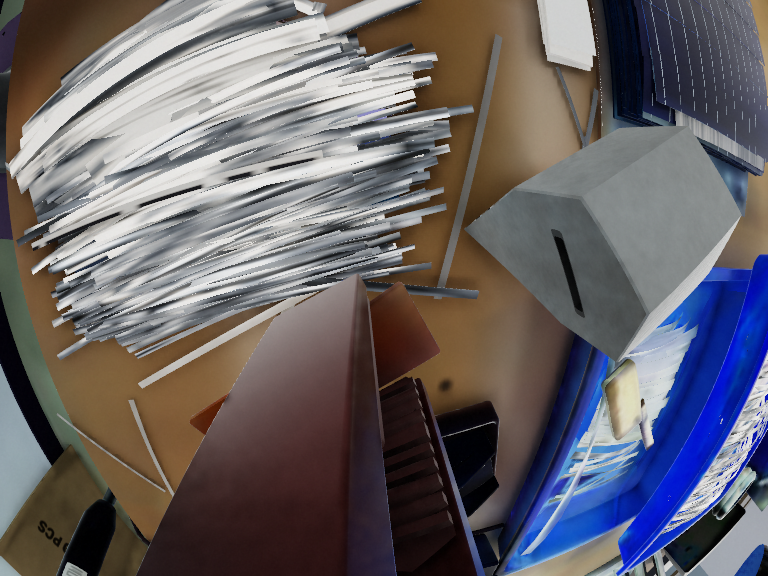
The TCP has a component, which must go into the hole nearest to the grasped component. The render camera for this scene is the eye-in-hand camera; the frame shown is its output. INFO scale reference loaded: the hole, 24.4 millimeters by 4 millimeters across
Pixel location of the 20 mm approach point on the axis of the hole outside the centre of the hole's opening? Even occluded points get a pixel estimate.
(513, 315)
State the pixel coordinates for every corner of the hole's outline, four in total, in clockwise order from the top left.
(553, 235), (562, 238), (583, 312), (574, 307)
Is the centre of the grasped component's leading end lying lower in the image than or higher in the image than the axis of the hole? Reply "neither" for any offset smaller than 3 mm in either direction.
Higher
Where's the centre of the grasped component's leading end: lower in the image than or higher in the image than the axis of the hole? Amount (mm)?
Higher, 10.9 mm
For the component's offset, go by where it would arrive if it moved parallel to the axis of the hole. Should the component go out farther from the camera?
Yes
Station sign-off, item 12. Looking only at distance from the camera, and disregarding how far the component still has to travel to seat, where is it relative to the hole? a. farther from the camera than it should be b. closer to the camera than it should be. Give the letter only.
b
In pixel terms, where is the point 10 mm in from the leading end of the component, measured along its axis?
(385, 341)
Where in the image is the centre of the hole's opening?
(569, 275)
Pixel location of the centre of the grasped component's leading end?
(423, 318)
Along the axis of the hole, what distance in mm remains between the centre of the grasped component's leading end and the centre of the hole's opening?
40.8 mm
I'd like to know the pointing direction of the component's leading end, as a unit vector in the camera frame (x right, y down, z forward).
[0.85, -0.52, -0.01]
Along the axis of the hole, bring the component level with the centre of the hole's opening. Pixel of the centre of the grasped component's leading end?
(559, 232)
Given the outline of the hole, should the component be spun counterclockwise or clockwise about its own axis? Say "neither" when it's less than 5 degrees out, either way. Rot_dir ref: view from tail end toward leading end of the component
Counterclockwise
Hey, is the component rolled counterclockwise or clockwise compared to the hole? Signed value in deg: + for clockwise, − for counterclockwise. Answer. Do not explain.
9
